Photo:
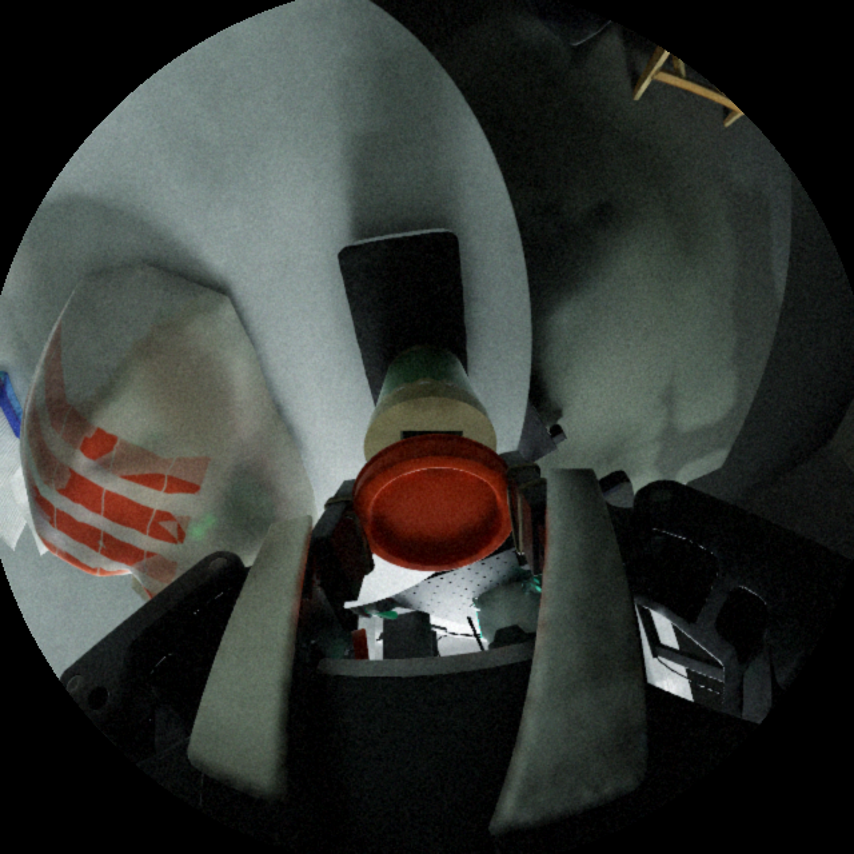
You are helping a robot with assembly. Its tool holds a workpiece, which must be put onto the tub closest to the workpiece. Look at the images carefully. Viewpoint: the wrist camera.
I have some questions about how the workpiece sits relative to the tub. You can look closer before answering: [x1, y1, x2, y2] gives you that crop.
[270, 340, 580, 650]
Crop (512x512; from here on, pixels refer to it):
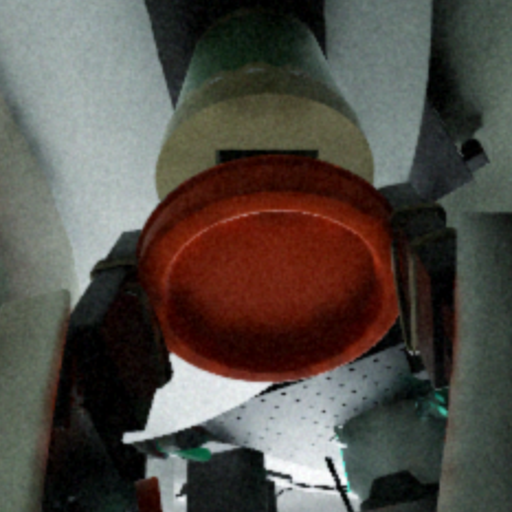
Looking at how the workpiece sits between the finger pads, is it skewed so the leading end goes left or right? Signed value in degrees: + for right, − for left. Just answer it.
-1
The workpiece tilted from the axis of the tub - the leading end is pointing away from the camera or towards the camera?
Away
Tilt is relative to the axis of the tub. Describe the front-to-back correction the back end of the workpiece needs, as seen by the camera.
Leaning away from the camera
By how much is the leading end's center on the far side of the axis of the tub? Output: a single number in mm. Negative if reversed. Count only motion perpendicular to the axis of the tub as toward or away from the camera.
4
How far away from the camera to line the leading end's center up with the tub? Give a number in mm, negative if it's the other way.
-4
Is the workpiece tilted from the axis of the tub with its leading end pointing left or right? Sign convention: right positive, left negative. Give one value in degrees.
0
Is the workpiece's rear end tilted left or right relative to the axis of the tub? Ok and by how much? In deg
0 deg
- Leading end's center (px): (272, 275)
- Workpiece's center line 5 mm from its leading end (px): (273, 293)
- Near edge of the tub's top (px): (258, 93)
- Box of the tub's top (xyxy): [155, 94, 374, 255]
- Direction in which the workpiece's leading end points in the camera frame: [-0.03, -0.45, 0.89]
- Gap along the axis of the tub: 20 mm
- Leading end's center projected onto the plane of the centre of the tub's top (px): (266, 201)
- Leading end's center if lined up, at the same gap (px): (271, 262)
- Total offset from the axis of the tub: 4 mm
